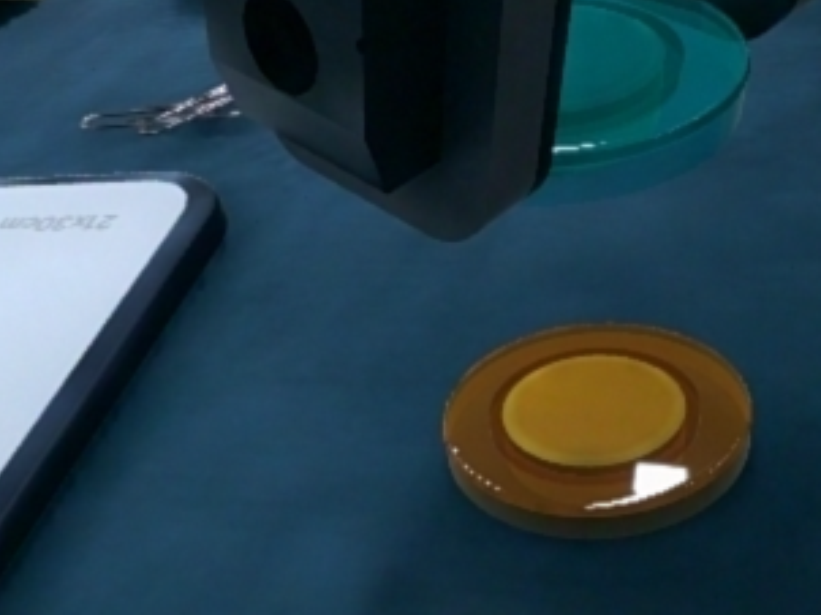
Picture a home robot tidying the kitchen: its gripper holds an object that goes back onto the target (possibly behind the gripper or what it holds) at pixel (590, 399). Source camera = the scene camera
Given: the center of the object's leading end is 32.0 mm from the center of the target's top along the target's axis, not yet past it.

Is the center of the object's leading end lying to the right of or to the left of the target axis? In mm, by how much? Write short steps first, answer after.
Bottom at [543, 118], target at [590, 399]
Gap along the axis ≈ 32.0 mm
Pushed straight on, it lands at [564, 423]
Its miss has a component of 28.0 px to the left
Scale that way ≈ 10.27 px/mm
Offset = 28.0 / 10.27 = 2.7 mm
Answer: 2.7 mm left

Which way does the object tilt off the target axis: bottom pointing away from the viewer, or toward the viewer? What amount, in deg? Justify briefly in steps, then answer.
If it were straight, the object would be seen about 65° from end-on
It's seen about 61° from end-on
Its top leans 65 - 61 = 4° toward the viewer, so its bottom points away from the viewer
Answer: 4 degrees away

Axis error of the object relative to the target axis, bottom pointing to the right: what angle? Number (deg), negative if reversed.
-5
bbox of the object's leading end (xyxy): [360, 34, 738, 223]
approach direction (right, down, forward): [0.20, 0.74, 0.64]
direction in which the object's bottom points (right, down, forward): [0.12, 0.69, 0.71]
